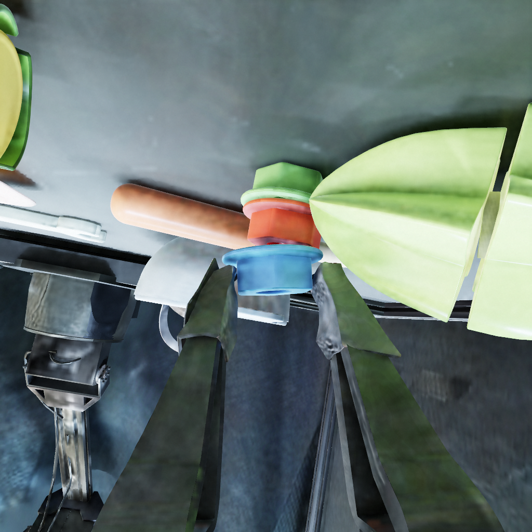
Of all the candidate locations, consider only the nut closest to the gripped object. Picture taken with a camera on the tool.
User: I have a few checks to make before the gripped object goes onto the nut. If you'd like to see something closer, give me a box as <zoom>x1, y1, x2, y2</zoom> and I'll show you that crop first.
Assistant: <zoom>200, 170, 390, 360</zoom>
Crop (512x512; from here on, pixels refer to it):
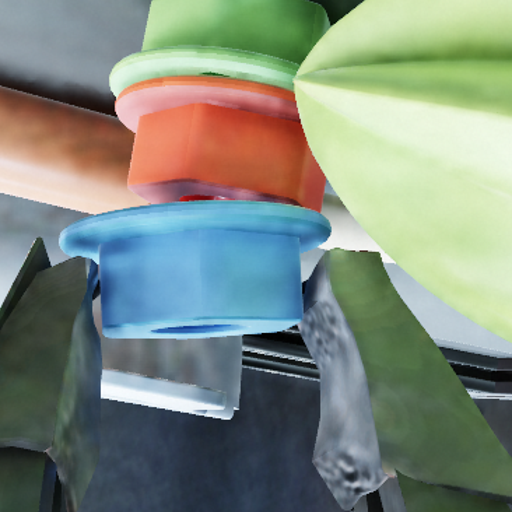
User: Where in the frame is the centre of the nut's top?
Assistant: (224, 208)
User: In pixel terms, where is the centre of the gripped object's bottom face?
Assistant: (194, 228)
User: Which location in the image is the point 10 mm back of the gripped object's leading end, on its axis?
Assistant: (197, 305)
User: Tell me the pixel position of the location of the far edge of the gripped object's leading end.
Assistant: (192, 251)
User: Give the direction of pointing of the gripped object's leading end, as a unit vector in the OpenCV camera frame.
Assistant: [-0.04, -0.99, 0.16]
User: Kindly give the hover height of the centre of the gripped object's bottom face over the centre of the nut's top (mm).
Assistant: 5
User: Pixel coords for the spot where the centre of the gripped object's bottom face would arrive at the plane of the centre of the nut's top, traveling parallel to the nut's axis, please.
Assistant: (201, 188)
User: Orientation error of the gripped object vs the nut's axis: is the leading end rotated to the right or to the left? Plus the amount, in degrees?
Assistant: 12° left
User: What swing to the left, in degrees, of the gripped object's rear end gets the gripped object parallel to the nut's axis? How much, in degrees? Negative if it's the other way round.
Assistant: +12
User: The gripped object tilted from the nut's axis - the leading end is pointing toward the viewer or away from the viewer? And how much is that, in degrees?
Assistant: 1° away
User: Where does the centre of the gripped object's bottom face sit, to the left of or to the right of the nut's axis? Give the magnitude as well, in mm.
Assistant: 3 mm left
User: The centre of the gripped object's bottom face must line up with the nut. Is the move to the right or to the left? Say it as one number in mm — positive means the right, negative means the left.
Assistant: +3
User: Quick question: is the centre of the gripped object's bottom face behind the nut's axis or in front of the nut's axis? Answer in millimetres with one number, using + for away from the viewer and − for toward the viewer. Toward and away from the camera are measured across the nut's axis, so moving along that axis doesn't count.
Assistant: -9
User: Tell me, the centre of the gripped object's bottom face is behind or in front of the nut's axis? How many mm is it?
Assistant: 9 mm in front
